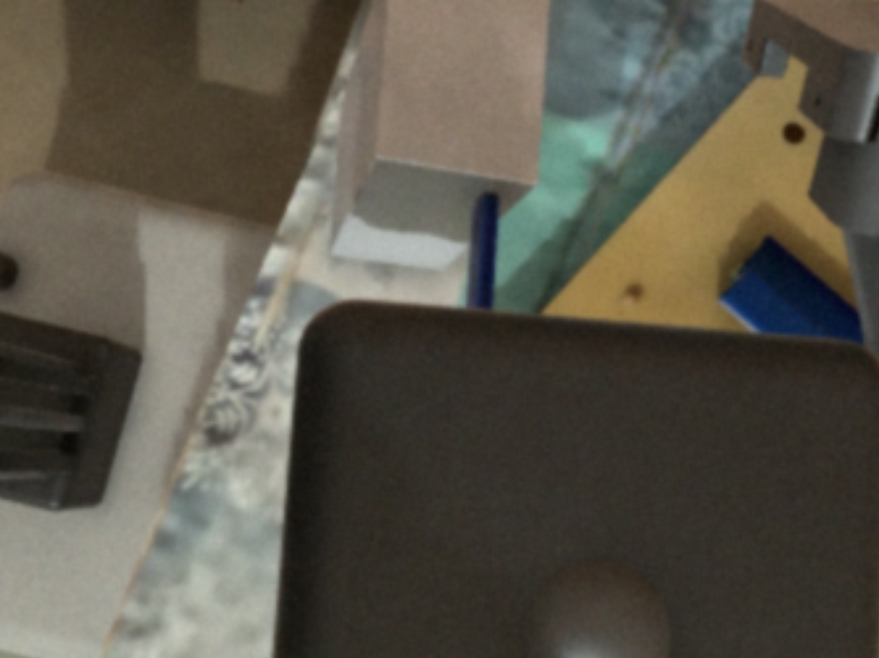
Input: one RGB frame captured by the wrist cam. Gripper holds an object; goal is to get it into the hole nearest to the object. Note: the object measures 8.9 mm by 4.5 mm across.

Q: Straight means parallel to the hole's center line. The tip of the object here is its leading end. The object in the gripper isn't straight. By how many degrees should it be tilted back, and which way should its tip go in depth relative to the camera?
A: 9°, tip toward the camera
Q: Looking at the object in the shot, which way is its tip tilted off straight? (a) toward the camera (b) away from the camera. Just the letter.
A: b
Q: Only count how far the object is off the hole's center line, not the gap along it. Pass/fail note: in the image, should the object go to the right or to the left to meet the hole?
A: To the right
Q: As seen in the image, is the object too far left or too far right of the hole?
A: Too far left
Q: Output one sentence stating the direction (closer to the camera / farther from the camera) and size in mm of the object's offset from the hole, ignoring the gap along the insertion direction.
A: The object is 4.1 mm closer to the camera.
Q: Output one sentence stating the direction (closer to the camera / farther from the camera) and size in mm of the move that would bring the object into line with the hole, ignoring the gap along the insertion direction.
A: Move it 4.1 mm farther from the camera.
